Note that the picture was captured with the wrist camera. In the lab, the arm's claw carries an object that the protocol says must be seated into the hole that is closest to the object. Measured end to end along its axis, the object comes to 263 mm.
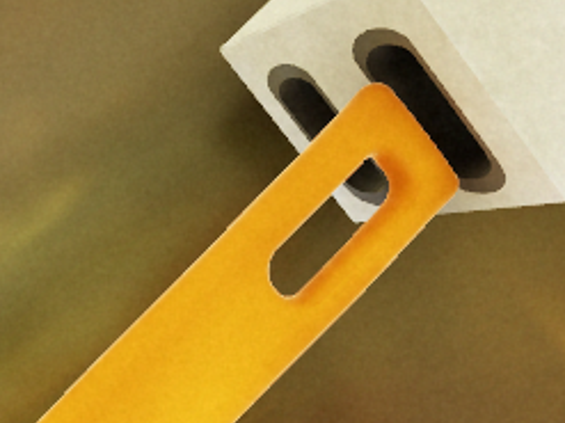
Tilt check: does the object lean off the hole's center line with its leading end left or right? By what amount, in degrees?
left, 0.9°
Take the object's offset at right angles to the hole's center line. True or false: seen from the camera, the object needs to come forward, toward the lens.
True
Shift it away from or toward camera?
Toward
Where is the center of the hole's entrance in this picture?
(427, 113)
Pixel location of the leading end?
(418, 131)
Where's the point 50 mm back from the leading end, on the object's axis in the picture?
(192, 370)
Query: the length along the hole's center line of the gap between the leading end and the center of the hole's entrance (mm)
1 mm
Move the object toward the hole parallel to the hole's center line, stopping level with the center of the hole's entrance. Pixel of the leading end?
(422, 126)
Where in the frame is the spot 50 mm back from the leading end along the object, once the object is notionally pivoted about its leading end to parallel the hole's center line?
(187, 367)
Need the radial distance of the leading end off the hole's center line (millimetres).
3 mm
